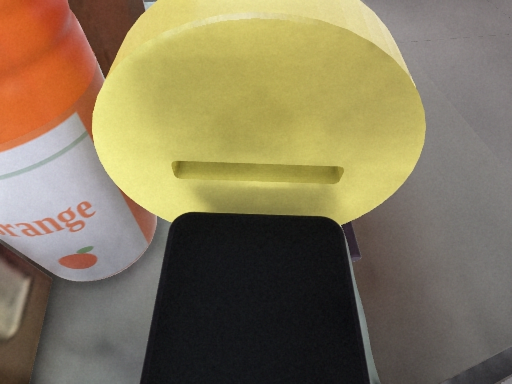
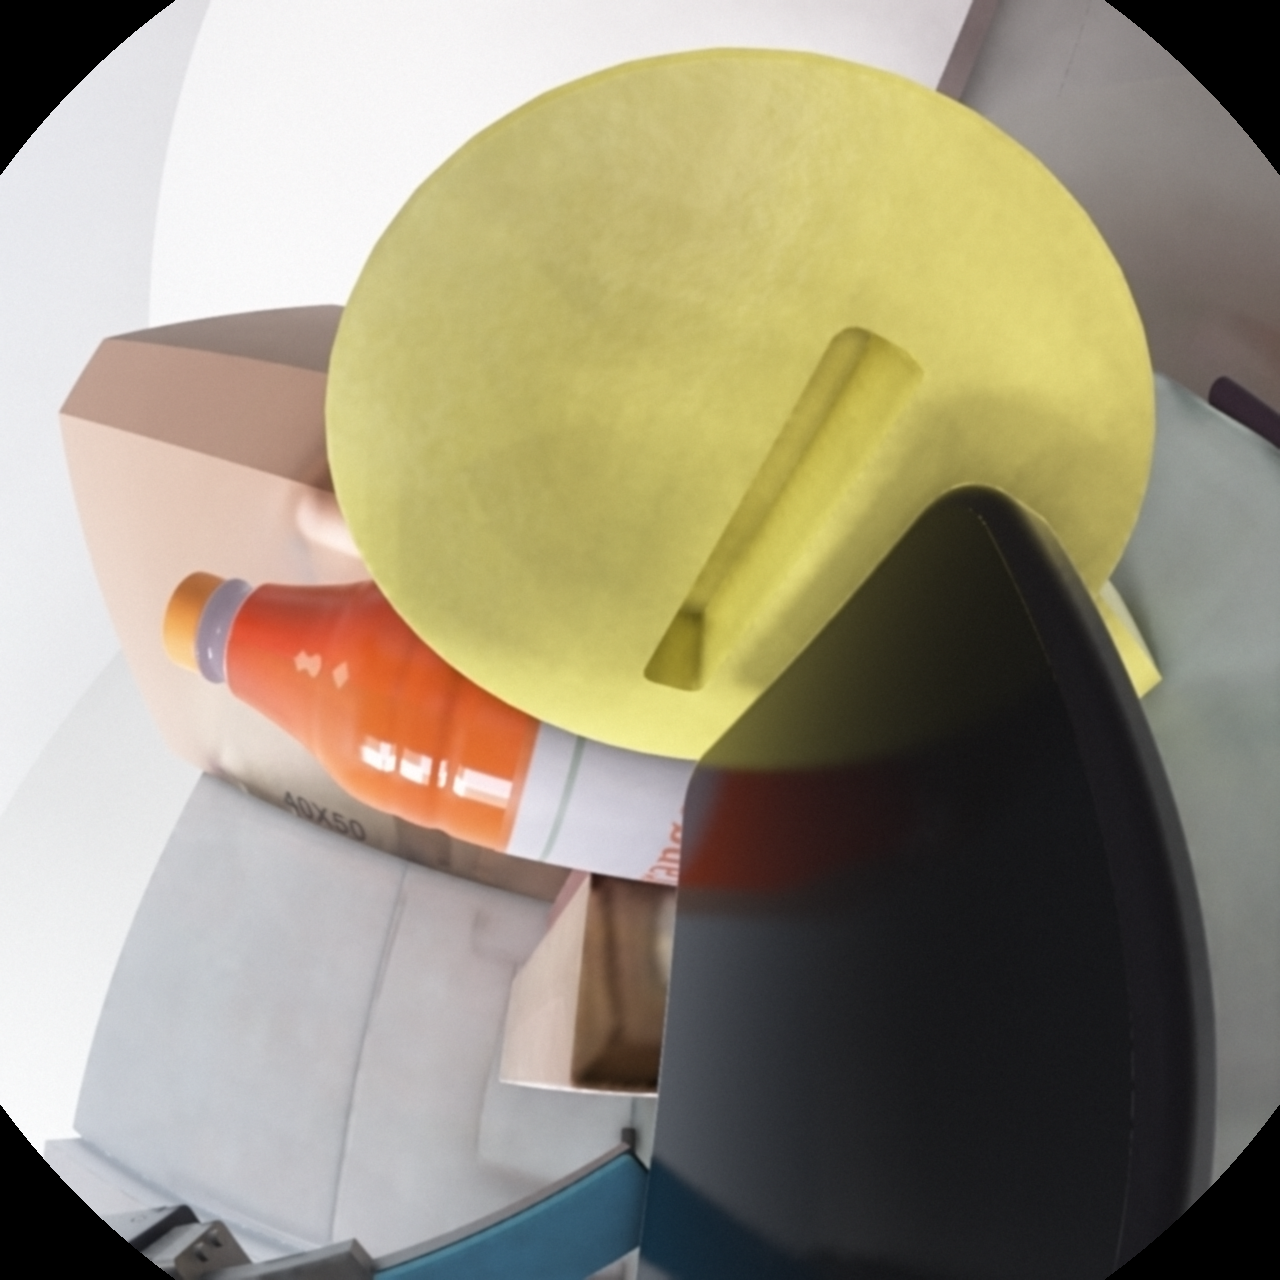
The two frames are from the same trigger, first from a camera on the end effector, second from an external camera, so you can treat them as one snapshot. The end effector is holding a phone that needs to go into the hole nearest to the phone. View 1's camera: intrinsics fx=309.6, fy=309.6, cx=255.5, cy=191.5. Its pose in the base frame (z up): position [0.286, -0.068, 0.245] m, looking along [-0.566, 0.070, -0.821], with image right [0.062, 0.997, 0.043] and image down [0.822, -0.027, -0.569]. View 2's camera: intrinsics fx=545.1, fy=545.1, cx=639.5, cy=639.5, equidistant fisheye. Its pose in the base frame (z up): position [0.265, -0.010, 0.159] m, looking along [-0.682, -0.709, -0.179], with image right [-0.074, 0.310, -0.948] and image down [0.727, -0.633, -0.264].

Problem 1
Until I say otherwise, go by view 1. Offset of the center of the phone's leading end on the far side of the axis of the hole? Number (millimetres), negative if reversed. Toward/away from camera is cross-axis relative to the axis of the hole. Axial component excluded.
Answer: +8.7
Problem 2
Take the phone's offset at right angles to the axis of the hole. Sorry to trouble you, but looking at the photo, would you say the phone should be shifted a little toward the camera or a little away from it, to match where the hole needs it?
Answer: toward
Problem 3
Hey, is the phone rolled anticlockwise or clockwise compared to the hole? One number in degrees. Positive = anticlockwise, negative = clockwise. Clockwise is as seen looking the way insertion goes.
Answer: -1
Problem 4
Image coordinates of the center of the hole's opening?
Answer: [258, 172]
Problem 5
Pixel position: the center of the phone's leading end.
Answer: [257, 217]
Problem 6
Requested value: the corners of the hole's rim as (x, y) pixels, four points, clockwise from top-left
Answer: [169, 160], [346, 166], [338, 184], [175, 178]
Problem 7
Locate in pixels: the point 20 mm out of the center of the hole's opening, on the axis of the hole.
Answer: [257, 208]
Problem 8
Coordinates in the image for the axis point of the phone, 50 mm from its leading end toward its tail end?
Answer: [256, 334]
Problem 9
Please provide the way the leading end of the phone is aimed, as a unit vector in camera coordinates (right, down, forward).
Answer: [0.01, -0.82, 0.57]
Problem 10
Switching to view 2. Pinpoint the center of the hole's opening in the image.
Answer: [754, 556]
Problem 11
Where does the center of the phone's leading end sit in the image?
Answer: [814, 665]
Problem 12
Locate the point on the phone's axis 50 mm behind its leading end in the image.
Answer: [832, 1045]
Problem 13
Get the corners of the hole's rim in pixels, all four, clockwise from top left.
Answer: [843, 316], [932, 365], [698, 694], [638, 678]
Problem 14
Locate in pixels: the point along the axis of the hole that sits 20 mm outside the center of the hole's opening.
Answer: [761, 655]
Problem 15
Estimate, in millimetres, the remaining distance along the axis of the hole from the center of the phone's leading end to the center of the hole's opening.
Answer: 19.2 mm
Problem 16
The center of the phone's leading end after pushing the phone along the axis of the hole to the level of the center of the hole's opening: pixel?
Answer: [801, 572]
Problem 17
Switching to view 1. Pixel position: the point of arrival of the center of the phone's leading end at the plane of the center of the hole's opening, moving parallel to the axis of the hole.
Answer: [257, 183]
